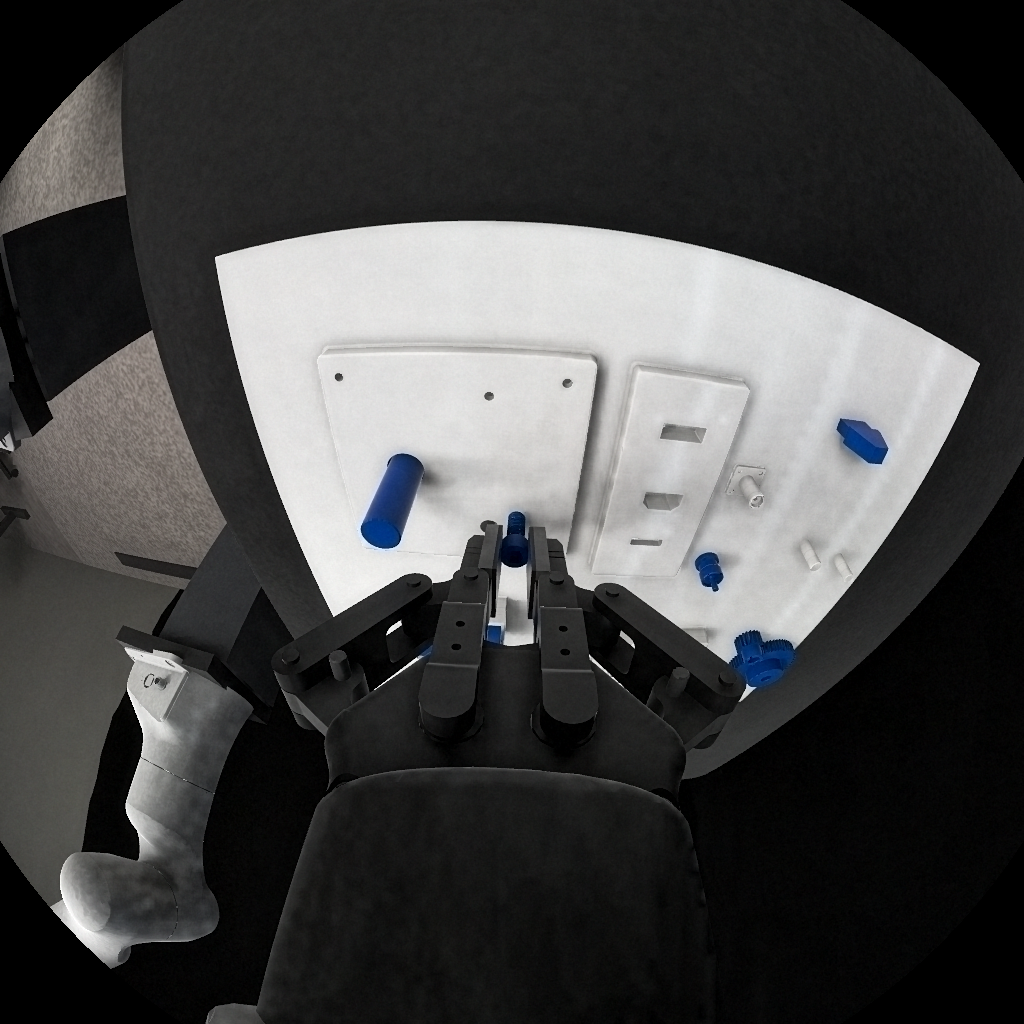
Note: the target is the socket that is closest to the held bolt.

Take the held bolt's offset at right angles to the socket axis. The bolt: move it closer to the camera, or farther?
Farther

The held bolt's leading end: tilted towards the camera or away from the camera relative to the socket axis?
away

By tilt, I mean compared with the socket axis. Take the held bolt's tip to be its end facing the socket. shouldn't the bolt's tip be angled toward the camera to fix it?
yes

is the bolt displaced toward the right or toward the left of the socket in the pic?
toward the right

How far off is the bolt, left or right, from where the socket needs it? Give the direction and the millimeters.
13 mm right
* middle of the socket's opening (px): x=489, y=527
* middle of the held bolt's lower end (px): x=516, y=518
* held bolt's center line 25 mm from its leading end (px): x=514, y=552
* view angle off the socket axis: 44.3°
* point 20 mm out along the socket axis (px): x=485, y=557
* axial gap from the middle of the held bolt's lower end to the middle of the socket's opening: 1 mm
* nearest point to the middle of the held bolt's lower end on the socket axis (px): x=489, y=528
